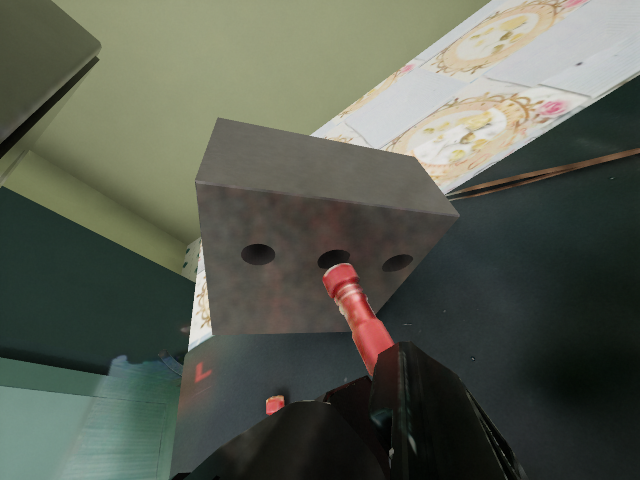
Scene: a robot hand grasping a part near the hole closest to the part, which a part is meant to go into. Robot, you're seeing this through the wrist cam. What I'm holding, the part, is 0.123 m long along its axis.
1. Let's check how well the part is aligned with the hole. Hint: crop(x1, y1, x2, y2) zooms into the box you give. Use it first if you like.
crop(250, 200, 410, 360)
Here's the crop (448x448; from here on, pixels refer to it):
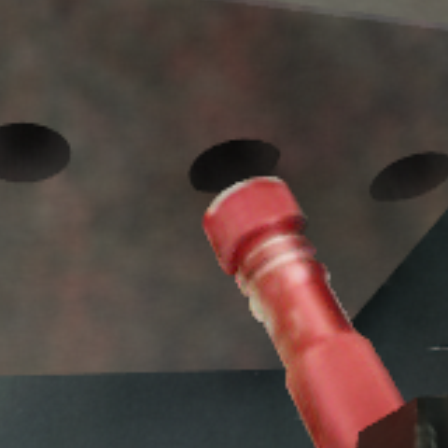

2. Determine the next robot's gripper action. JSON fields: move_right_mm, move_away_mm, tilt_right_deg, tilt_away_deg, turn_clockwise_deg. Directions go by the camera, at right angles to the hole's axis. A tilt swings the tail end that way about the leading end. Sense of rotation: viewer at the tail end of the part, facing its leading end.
{"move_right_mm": 0.0, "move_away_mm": 0.2, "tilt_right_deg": -13, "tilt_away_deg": -1, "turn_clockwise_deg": 0}
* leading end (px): x=241, y=200
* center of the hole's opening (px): x=233, y=166
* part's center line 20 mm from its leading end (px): x=294, y=301
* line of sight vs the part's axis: 58°
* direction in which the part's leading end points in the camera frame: [-0.36, -0.67, 0.65]
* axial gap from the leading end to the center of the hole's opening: 8 mm
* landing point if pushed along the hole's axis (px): x=233, y=166
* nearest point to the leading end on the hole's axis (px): x=240, y=201
